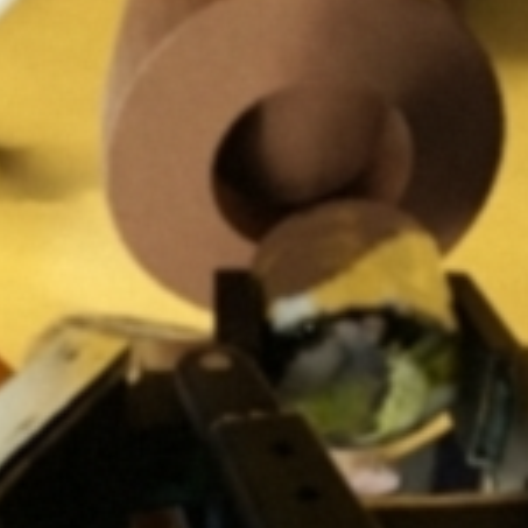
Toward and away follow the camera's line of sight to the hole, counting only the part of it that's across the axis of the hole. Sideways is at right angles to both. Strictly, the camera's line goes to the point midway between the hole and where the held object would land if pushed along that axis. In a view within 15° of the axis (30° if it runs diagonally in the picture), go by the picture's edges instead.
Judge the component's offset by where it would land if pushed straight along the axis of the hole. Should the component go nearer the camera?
Yes
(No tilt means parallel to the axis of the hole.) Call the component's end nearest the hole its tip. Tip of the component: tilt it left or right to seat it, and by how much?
Left by 8°
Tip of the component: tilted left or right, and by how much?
Right by 8°
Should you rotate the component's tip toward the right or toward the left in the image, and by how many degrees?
Toward the left, 8°
